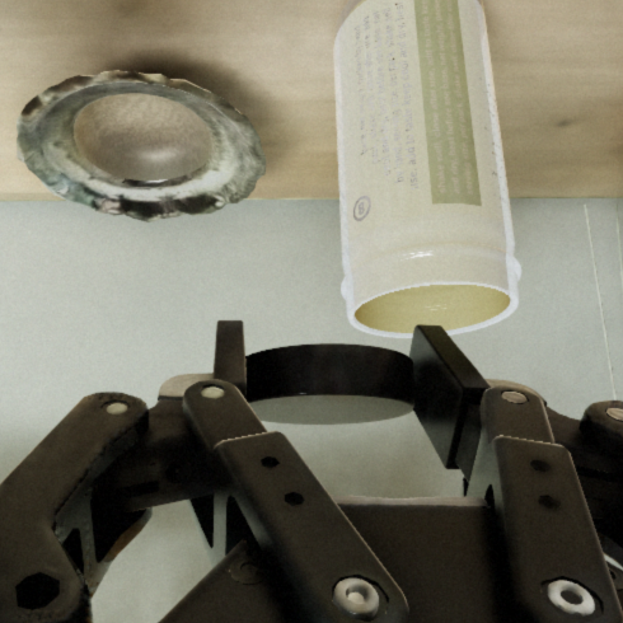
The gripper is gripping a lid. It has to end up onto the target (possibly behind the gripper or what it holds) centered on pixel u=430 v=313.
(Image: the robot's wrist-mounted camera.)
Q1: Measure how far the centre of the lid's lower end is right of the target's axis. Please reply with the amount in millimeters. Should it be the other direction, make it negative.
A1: -31

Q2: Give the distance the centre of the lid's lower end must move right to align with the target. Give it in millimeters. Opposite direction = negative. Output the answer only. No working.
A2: 31

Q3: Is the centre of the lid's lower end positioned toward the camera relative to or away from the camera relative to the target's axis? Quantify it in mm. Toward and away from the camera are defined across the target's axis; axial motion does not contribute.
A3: 3 mm away

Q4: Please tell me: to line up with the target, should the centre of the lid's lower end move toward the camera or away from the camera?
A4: toward

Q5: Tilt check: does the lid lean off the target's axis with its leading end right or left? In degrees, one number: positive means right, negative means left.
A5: 0

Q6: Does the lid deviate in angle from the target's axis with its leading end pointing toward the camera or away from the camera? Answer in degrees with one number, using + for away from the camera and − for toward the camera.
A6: -1

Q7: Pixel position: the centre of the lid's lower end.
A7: (321, 367)

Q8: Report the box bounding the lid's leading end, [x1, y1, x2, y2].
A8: [233, 343, 413, 386]

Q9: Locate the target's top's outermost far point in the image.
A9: (425, 338)

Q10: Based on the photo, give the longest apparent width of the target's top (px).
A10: 174

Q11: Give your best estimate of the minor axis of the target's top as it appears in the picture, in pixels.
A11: 55

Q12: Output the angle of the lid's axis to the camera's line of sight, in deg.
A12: 76

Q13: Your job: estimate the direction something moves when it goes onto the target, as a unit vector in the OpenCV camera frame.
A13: [0.01, -0.96, 0.29]

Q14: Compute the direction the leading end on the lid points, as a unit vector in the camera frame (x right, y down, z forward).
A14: [0.01, -0.96, 0.27]

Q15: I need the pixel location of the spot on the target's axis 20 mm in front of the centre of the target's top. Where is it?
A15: (436, 384)

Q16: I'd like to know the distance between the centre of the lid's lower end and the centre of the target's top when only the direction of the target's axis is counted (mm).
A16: 13

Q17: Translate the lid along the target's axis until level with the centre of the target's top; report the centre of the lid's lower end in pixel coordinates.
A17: (320, 324)
